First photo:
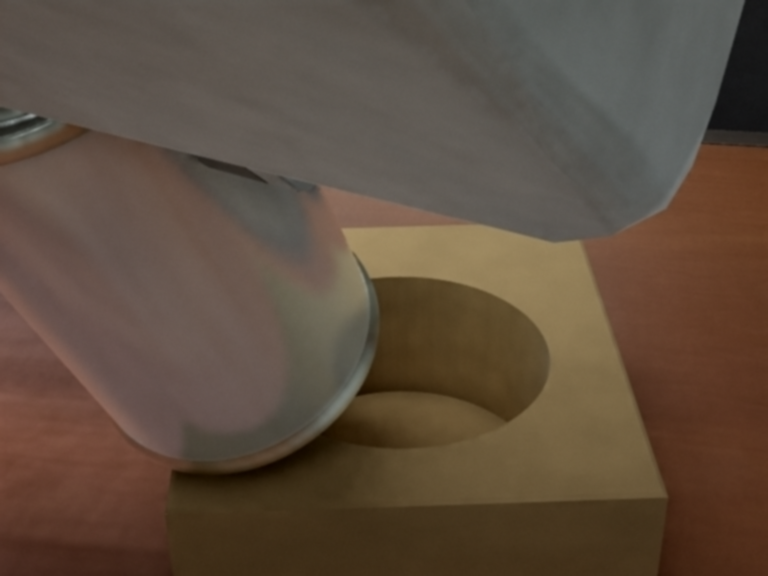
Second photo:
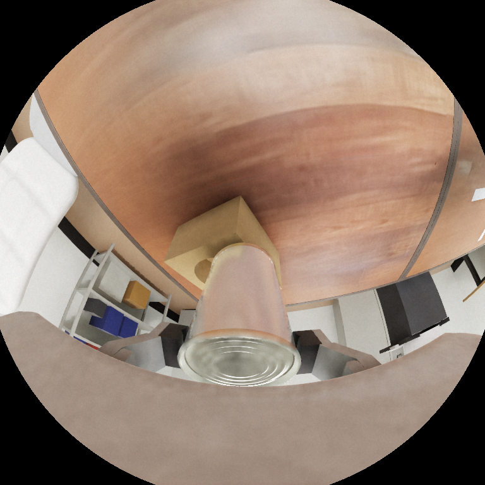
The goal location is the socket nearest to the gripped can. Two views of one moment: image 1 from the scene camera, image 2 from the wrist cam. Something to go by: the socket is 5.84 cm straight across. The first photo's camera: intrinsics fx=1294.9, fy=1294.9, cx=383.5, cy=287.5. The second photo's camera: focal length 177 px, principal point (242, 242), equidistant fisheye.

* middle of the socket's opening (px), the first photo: (401, 354)
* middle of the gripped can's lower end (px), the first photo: (239, 343)
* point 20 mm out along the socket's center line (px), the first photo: (400, 267)
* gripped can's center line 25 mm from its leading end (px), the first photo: (189, 267)
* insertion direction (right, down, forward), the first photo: [0.01, 0.85, 0.53]
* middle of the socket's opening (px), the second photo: (223, 275)
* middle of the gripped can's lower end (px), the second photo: (243, 272)
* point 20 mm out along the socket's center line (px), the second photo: (220, 293)
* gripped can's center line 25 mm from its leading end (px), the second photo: (242, 290)
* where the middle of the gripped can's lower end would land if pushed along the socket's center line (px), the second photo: (243, 261)
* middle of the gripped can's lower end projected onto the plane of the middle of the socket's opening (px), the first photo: (243, 396)
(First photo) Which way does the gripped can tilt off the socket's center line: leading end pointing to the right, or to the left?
right
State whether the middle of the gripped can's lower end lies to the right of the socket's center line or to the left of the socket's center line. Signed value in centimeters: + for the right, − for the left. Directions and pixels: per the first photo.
-3.1
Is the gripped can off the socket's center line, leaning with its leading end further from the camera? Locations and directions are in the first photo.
yes
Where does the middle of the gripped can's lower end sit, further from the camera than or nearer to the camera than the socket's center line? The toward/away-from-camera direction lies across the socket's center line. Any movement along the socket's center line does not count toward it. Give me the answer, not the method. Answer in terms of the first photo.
nearer
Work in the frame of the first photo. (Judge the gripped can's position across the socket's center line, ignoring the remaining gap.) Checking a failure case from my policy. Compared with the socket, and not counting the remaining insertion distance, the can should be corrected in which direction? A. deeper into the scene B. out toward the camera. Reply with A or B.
A
